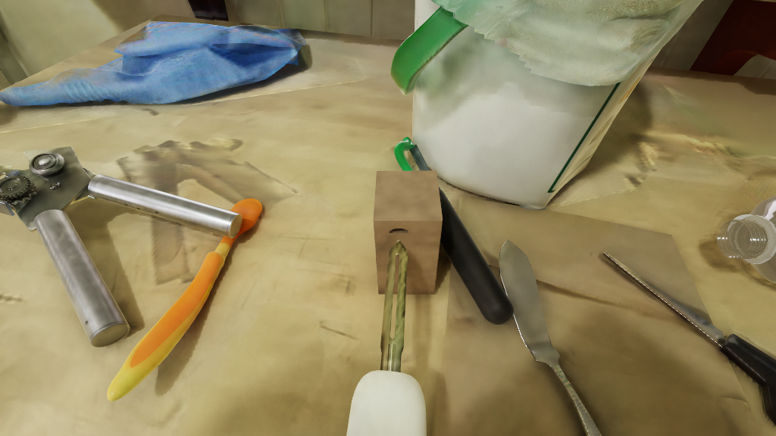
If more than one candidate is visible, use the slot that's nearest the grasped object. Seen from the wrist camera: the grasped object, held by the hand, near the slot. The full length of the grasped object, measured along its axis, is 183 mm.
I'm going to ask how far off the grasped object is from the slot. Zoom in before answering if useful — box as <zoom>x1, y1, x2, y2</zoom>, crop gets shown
<zoom>350, 190, 450, 290</zoom>
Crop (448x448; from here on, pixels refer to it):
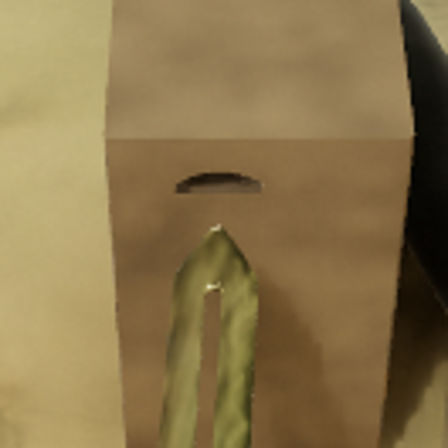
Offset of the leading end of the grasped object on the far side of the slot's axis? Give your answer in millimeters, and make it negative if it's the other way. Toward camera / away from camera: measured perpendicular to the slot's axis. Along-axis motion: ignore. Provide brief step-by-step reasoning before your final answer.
Leading end at (218, 227), slot at (218, 183)
Gap along the axis ≈ 9.6 mm
Pushed straight in, it lands at (218, 169)
Its miss has a component of 13.3 px to the near side
Scale that way ≈ 5.73 px/mm
Offset = 13.3 / 5.73 = 2.3 mm
Answer: -2.3
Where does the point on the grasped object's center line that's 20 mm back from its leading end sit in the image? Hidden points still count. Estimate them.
(207, 370)
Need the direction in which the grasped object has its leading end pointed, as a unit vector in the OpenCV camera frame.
[0.08, -0.74, 0.67]
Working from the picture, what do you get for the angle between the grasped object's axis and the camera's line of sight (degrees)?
51°
